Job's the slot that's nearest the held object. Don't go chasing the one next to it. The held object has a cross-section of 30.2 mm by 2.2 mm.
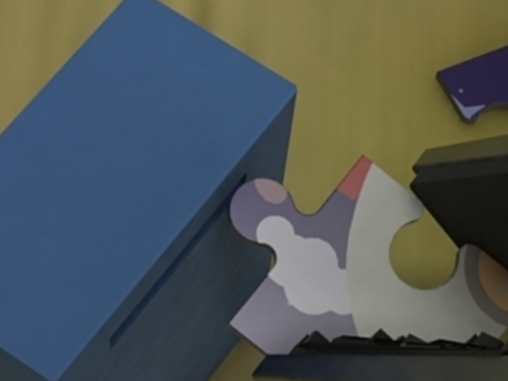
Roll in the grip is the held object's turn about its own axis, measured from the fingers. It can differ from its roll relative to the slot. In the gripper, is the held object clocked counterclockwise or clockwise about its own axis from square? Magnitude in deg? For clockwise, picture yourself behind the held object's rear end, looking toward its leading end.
12 deg counterclockwise
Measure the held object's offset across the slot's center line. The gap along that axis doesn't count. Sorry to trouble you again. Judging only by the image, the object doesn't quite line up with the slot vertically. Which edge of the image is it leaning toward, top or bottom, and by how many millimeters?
Top, 11.9 mm
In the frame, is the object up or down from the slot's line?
It's up from the line in the frame.
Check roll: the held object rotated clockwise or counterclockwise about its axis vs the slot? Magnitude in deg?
13 deg counterclockwise
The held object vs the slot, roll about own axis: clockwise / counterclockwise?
Counterclockwise
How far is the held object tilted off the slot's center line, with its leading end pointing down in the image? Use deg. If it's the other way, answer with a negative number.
-6
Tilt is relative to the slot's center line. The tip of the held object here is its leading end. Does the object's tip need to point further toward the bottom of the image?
Yes
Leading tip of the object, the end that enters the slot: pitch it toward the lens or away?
Away
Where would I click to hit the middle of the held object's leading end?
[235, 191]
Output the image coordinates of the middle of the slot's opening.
[179, 259]
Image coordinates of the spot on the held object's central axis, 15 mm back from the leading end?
[320, 259]
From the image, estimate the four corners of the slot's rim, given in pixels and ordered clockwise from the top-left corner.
[246, 171], [245, 185], [109, 350], [109, 338]
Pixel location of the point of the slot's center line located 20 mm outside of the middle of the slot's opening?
[300, 338]
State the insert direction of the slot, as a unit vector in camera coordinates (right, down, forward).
[-0.82, -0.52, 0.23]
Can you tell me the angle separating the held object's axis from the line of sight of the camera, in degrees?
88
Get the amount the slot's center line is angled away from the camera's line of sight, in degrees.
75
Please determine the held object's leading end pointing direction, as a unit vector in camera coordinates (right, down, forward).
[-0.78, -0.62, 0.02]
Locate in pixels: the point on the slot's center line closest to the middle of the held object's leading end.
[187, 264]
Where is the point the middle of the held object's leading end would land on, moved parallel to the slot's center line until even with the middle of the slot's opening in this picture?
[227, 186]
